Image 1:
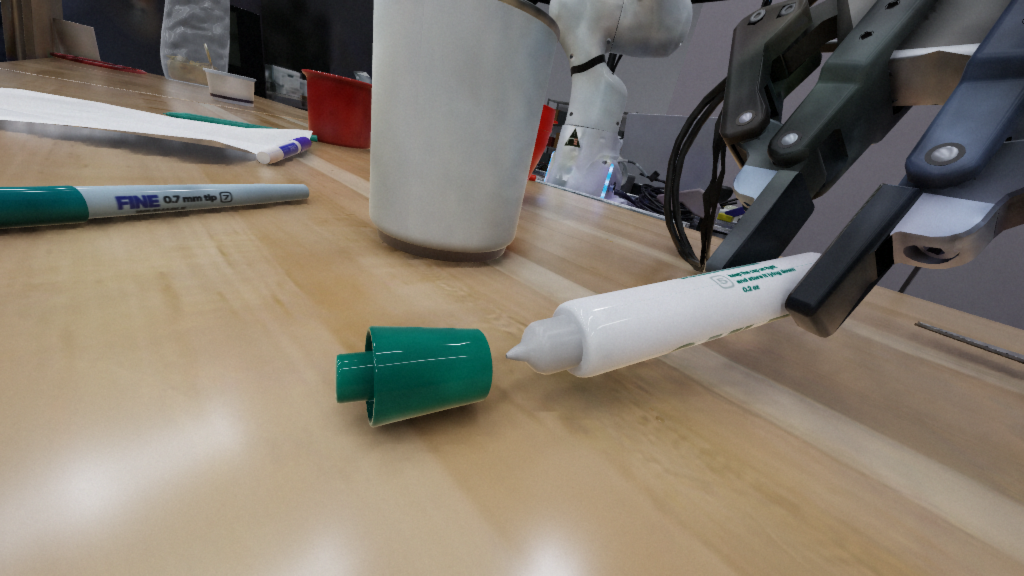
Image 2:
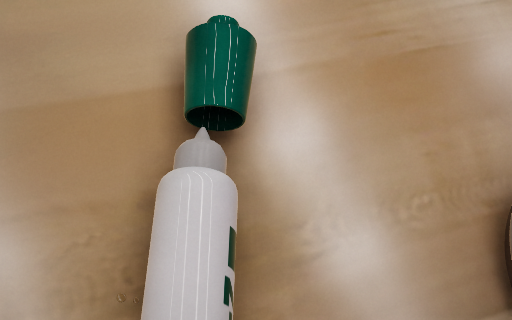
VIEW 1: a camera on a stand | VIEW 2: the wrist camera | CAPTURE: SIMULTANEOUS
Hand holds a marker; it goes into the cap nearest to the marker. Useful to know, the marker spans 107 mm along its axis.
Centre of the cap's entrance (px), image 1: x=478, y=363
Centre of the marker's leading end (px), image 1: x=506, y=356
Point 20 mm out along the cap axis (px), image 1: x=556, y=355
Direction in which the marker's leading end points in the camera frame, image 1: [-0.91, 0.16, -0.38]
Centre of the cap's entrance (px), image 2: x=214, y=118
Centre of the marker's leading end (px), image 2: x=203, y=128
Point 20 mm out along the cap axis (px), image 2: x=208, y=197
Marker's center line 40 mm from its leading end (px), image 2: x=189, y=294
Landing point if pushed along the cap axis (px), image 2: x=204, y=110
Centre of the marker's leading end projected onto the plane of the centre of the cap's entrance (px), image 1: x=486, y=358

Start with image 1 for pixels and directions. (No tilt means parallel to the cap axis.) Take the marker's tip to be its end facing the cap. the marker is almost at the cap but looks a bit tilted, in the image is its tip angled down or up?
its tip is angled down.

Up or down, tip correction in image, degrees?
Up 7.8°

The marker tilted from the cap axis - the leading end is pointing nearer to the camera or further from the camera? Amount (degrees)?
Further, 6.9 degrees

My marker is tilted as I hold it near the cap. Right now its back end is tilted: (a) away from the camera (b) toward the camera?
b

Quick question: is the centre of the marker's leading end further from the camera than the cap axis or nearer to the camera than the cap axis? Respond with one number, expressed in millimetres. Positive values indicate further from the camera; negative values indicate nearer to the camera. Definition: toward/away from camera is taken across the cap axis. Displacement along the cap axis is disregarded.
-4.6

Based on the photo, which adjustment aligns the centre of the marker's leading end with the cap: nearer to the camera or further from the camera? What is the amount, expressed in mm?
Further, 4.6 mm

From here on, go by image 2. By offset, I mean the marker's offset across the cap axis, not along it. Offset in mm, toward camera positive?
3.9 mm

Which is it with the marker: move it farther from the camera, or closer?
Move it farther from the camera, 3.9 mm.

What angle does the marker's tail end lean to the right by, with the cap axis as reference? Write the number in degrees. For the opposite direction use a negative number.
+0.7
